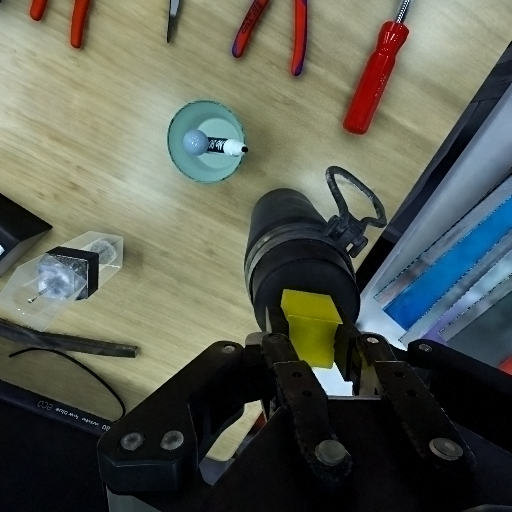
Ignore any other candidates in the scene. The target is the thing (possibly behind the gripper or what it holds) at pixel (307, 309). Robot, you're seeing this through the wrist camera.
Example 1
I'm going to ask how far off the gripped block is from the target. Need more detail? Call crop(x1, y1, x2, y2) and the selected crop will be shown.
crop(250, 200, 490, 440)
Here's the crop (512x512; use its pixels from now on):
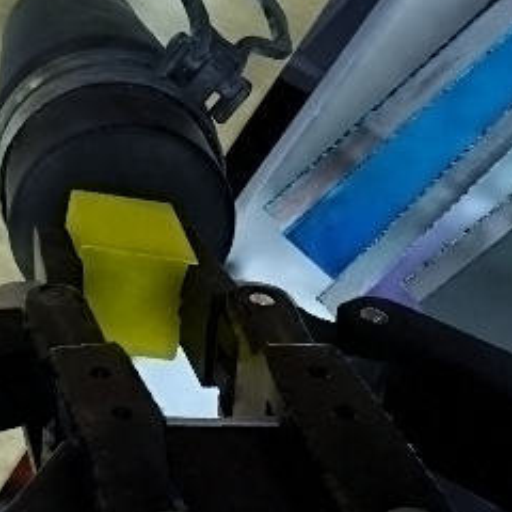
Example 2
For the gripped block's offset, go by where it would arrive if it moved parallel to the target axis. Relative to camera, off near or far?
Near
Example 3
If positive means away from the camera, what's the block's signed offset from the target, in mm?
-4.3 mm
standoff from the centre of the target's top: 0.99 cm
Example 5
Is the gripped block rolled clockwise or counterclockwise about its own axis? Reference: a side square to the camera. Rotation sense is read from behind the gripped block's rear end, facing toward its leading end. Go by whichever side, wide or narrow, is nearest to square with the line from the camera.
clockwise
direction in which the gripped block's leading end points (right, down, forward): [0.02, -0.34, 0.94]
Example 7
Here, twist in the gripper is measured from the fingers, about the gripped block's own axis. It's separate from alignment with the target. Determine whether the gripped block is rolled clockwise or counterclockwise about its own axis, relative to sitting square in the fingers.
clockwise
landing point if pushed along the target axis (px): (108, 222)
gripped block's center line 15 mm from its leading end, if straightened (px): (120, 272)
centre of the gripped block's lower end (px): (112, 240)
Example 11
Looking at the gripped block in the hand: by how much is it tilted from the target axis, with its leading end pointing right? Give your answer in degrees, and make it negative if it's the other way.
0
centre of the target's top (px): (123, 233)
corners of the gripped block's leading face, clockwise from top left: (70, 188), (172, 200), (152, 290), (55, 278)
